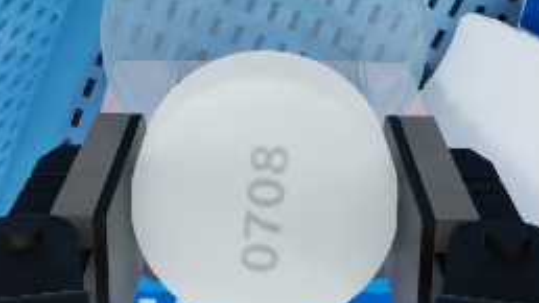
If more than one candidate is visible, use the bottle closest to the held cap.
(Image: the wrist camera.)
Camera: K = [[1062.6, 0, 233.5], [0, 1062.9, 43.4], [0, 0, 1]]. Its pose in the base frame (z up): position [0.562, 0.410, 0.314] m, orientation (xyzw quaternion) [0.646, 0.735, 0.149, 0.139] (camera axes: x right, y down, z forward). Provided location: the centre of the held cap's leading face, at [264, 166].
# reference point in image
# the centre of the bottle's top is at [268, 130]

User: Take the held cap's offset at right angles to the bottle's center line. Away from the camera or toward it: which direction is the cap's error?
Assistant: Away from the camera.
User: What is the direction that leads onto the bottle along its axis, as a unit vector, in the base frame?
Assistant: [0.00, 0.00, -1.00]
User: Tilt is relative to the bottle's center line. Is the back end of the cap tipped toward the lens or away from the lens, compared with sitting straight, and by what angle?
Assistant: Toward the lens, 9.9°
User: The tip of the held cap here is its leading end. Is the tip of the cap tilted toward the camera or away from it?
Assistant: away
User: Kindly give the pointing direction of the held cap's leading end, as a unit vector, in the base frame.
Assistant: [0.17, 0.04, -0.99]
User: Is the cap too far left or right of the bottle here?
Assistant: left
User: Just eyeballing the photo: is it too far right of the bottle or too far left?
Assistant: It's too far left.
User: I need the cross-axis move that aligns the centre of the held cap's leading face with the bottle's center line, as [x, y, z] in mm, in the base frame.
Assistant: [-2.8, 0.3, 0.0]
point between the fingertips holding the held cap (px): [263, 192]
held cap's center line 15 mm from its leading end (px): [264, 205]
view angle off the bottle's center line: 28.2 degrees
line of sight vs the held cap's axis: 20.2 degrees
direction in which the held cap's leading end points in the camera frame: [0.03, -0.24, 0.97]
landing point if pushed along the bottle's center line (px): [263, 146]
